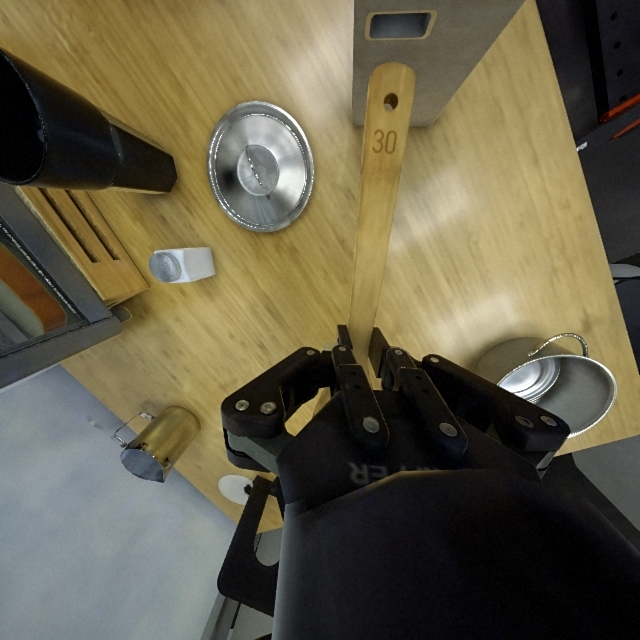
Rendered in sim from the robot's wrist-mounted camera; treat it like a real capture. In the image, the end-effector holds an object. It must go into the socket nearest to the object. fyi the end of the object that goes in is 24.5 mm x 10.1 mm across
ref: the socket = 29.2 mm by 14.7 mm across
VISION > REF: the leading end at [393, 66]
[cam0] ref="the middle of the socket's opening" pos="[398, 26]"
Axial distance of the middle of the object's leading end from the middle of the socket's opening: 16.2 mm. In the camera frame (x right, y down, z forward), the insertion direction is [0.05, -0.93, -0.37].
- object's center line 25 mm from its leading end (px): [385, 124]
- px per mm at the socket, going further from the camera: 1.7
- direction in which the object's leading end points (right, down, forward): [0.07, -0.94, -0.33]
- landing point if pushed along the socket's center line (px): [399, 23]
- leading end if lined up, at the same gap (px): [393, 68]
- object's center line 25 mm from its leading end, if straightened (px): [385, 125]
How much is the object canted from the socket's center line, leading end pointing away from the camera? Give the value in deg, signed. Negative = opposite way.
2
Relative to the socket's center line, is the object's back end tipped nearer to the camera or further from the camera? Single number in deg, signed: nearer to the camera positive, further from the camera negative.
2
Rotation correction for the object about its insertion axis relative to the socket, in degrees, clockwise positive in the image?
-7
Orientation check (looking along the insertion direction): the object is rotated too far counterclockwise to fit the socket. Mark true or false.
False
